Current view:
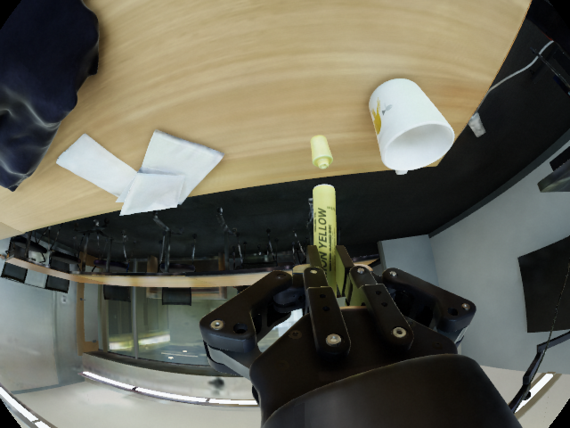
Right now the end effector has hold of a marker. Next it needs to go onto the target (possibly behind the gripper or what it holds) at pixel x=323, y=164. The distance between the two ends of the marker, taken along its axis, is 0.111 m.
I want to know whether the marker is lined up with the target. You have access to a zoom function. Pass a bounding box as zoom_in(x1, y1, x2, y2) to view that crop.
zoom_in(270, 130, 370, 230)
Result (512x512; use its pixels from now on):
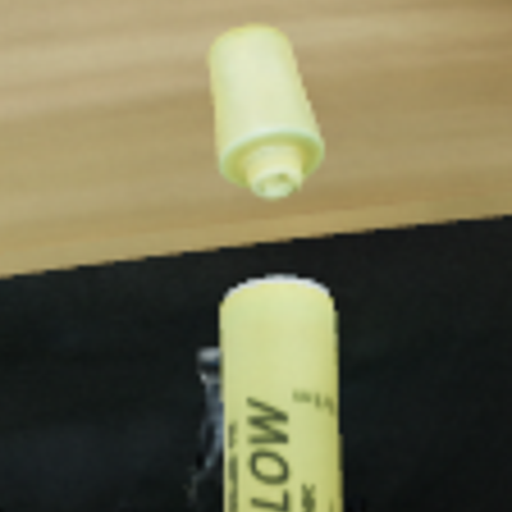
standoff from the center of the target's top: 23.4 mm
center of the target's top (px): (275, 177)

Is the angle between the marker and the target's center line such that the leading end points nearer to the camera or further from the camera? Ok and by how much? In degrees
0°
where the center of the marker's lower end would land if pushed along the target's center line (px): (254, 180)
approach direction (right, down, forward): [-0.09, -0.92, 0.37]
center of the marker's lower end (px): (277, 300)
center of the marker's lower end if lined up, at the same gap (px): (299, 296)

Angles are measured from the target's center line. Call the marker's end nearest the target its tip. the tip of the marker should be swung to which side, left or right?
left

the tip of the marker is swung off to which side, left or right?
right
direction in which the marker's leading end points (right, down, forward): [0.03, -0.94, 0.34]
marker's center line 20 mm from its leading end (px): (281, 416)
